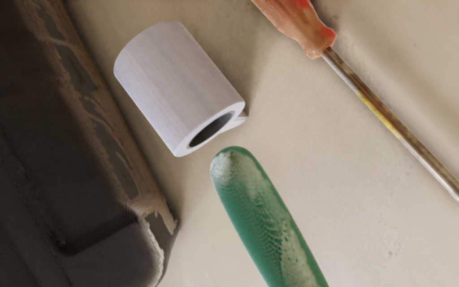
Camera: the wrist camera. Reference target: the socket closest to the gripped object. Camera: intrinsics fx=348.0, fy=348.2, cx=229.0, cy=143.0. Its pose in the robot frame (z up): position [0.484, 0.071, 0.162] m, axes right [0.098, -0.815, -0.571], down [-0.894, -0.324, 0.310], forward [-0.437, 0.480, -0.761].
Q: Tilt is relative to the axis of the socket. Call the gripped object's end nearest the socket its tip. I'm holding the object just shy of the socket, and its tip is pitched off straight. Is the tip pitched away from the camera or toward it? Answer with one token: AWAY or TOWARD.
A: AWAY

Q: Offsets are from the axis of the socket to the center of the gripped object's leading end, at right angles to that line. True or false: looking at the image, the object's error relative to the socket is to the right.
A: False

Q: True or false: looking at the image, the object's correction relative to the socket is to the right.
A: True

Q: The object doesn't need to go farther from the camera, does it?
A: Yes, it does.

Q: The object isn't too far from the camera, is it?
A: No, it isn't.

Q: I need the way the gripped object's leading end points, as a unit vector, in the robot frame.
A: [0.58, 0.79, -0.19]

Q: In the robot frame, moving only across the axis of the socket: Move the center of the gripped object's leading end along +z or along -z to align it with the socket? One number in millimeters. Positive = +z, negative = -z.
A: -12.4

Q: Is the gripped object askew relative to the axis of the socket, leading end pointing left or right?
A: Right

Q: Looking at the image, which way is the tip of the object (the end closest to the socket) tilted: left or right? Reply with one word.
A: right

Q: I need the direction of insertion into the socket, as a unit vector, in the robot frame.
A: [0.58, 0.82, 0.00]
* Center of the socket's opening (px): (211, 130)
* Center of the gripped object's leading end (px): (222, 150)
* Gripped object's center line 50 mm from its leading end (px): (286, 260)
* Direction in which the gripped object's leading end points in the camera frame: [-0.48, -0.83, 0.27]
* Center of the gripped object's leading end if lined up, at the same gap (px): (227, 151)
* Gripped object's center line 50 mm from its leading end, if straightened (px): (299, 248)
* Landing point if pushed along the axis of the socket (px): (204, 126)
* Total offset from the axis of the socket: 15.4 mm
